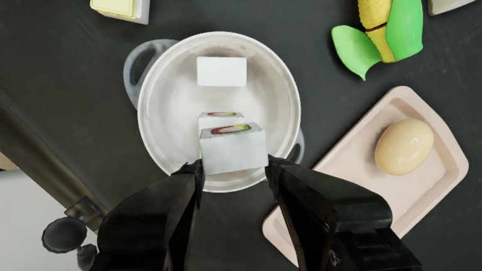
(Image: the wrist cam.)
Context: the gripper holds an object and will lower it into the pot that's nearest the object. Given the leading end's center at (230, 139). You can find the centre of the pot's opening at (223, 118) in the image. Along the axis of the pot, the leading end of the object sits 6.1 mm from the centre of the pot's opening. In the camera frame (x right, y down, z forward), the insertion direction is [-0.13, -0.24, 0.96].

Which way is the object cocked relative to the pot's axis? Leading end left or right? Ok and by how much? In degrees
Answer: 1° right
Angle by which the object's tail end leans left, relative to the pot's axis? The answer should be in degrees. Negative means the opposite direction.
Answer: 1
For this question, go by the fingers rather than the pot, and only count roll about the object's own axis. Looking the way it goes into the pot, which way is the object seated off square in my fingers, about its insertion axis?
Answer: Counterclockwise
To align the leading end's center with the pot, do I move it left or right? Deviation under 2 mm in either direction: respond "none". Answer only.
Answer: left
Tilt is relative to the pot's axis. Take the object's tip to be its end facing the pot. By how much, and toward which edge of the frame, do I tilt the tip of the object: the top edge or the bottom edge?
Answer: 2° toward the top edge
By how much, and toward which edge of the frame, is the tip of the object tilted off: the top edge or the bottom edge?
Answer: 2° toward the bottom edge
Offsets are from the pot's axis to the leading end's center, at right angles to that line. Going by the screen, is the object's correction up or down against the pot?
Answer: The correction is up on the screen.
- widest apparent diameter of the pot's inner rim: 158 px
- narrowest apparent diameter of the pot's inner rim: 156 px
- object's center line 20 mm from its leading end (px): (232, 146)
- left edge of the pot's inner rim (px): (140, 120)
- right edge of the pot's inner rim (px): (298, 117)
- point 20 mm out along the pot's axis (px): (224, 124)
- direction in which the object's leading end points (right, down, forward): [-0.12, -0.20, 0.97]
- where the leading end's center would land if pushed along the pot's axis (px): (229, 137)
